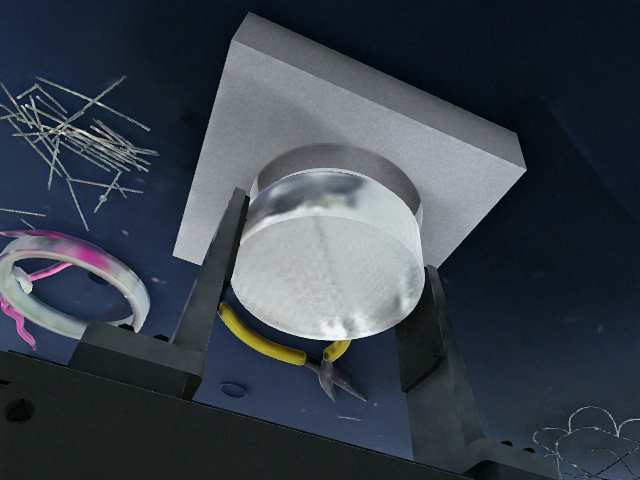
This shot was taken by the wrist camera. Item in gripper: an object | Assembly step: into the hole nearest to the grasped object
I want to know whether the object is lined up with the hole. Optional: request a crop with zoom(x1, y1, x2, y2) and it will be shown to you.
zoom(200, 70, 520, 390)
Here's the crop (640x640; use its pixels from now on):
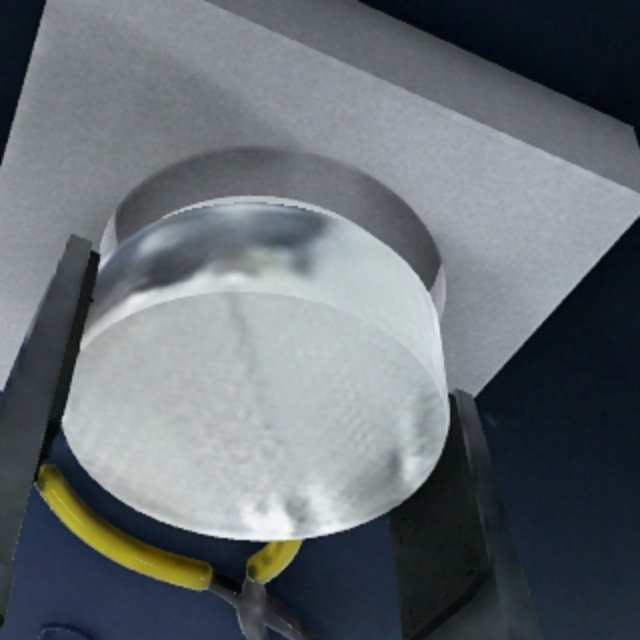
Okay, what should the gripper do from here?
Tilt the object's tail end 3° left, pivoting on its leading end. Shift the object 1 mm right. Then push it straight in.
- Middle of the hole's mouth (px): (268, 293)
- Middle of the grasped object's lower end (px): (258, 319)
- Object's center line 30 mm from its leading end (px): (249, 434)
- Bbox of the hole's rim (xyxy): [98, 146, 445, 409]
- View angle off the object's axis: 44°
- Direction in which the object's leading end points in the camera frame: [0.07, -0.71, 0.70]
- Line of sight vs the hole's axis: 42°
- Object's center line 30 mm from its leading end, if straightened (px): (239, 432)
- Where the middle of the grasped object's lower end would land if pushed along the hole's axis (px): (262, 292)
